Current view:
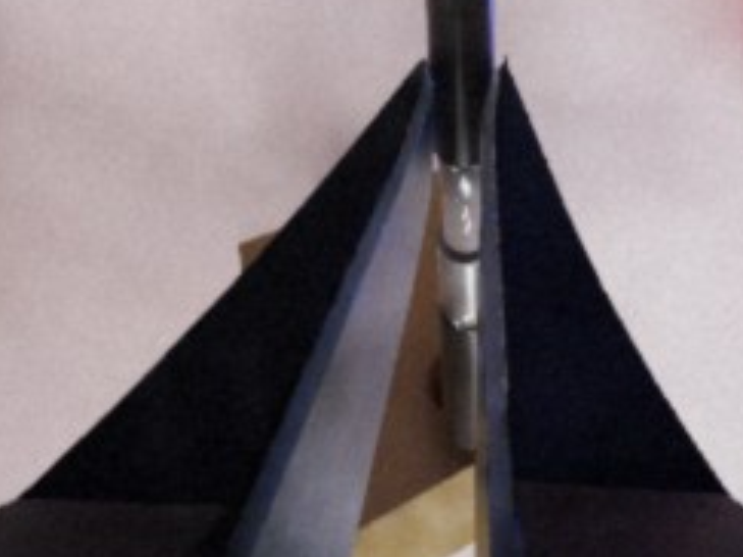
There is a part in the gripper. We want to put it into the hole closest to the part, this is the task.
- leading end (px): (472, 419)
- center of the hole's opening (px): (458, 379)
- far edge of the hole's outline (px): (458, 348)
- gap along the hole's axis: 0.6 mm
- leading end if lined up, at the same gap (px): (458, 377)
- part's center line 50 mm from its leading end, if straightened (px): (470, 261)
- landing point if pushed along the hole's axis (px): (472, 421)
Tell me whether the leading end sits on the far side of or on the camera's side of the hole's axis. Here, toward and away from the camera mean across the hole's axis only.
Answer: camera's side
